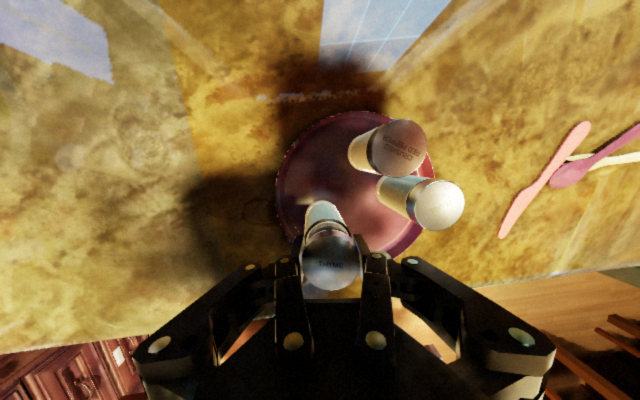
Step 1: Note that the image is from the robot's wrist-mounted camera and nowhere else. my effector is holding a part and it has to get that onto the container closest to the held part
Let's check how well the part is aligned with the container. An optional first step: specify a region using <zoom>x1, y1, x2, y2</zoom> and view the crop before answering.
<zoom>270, 220, 370, 320</zoom>
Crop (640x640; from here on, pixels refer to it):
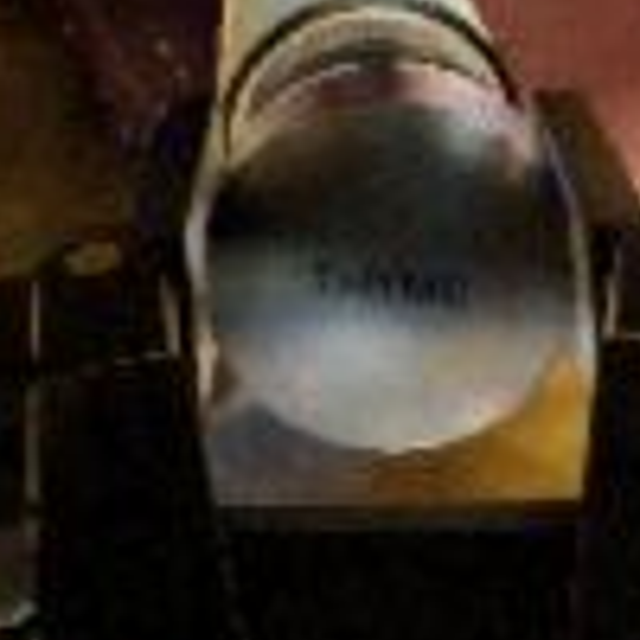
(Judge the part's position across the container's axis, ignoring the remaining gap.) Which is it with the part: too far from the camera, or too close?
Too far from the camera, 1.5 mm.
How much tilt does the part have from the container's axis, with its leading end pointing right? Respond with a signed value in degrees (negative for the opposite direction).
5
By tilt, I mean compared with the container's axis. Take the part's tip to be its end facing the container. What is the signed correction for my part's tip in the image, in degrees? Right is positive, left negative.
-5°
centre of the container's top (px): (377, 173)
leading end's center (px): (386, 228)
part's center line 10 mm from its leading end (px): (388, 271)
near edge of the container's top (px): (347, 41)
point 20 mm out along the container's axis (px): (396, 252)
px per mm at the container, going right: 7.6
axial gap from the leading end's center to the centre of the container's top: 11.6 mm
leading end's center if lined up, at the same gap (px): (388, 216)
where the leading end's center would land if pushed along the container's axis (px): (376, 184)
